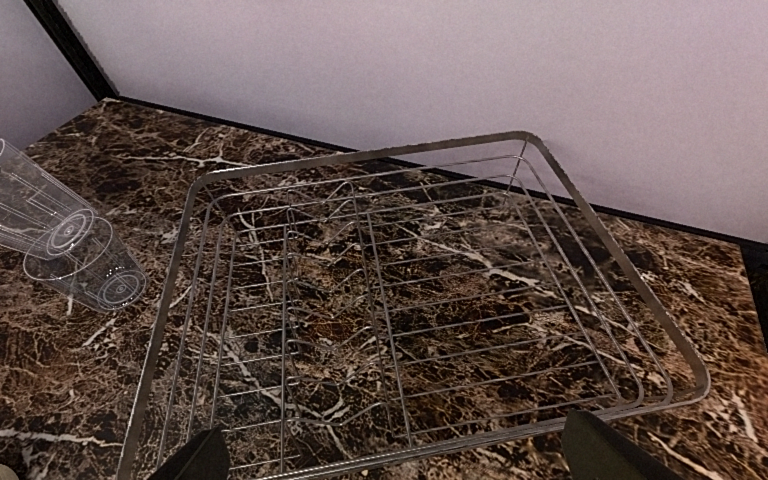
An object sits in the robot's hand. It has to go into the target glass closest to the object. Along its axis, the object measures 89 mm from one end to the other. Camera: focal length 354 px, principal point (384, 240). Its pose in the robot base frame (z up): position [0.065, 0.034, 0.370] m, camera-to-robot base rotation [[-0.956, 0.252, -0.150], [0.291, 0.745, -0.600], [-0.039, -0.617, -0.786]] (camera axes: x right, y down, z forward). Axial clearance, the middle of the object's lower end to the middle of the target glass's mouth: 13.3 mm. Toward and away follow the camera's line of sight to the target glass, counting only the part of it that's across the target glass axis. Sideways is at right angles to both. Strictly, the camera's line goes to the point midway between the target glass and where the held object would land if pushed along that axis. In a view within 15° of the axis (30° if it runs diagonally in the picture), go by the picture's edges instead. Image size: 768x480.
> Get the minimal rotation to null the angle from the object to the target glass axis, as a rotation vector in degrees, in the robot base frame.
[1, -17, 0]

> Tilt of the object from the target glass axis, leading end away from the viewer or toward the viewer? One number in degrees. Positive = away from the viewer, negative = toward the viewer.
-10

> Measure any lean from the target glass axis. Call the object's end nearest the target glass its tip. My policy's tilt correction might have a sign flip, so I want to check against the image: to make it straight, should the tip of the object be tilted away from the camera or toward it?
The tip should be tilted away from the camera.

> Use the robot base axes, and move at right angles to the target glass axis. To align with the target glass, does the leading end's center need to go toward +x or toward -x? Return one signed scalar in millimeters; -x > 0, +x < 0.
-9.0

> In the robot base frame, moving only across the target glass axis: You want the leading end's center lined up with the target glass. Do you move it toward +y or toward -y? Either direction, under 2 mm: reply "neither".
+y

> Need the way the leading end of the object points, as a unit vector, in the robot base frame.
[-0.29, -0.03, -0.96]

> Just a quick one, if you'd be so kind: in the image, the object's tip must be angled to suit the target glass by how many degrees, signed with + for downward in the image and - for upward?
+14°

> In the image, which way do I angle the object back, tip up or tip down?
Tip down

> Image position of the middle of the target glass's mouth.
(69, 246)

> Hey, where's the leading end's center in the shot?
(70, 231)

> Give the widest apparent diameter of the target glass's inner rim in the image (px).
94

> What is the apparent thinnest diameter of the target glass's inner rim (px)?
48

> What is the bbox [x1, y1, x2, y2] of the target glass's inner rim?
[25, 217, 111, 278]

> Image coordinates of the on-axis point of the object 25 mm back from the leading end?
(44, 218)

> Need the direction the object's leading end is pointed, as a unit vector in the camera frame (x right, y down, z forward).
[0.31, 0.50, 0.81]

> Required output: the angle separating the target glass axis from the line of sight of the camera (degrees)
55

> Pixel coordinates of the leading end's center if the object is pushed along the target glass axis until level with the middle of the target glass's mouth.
(80, 239)
